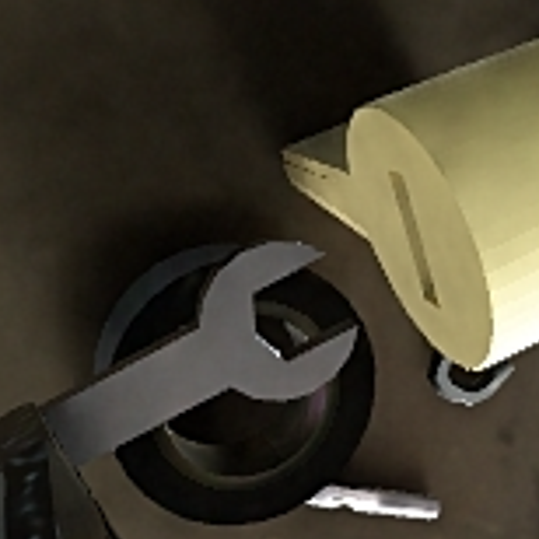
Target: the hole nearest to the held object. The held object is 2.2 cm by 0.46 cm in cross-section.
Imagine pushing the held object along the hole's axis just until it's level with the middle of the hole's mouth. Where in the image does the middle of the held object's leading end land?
[437, 241]

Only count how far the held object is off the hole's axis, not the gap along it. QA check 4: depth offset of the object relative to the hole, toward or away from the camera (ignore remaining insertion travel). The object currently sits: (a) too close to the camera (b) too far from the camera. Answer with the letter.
a

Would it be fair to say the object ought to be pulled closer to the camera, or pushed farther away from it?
pushed

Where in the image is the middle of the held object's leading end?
[337, 287]

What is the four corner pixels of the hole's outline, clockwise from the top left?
[387, 168], [402, 175], [440, 309], [424, 299]

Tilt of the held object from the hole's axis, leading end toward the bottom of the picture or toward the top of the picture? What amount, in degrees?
Up, 3.3°

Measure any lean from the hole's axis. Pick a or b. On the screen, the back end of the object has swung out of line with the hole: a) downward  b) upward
a

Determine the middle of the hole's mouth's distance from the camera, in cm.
13.4 cm

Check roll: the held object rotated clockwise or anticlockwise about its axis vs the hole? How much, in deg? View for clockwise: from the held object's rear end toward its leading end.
Anticlockwise, 9.6°

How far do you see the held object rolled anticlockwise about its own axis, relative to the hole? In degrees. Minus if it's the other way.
9.6

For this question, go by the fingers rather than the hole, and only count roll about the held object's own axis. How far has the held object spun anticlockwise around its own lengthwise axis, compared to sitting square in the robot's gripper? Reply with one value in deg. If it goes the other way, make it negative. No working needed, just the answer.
10.3

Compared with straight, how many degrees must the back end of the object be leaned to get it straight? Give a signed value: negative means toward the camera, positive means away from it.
-4.2°

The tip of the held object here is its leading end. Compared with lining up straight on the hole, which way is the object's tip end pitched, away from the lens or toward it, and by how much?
Toward the lens, 4.2°

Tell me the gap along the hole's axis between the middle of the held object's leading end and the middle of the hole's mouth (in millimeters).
16.1 mm

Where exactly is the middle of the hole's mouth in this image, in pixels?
[414, 240]

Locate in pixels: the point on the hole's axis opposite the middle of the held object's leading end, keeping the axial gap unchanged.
[320, 282]

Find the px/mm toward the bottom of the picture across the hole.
6.6
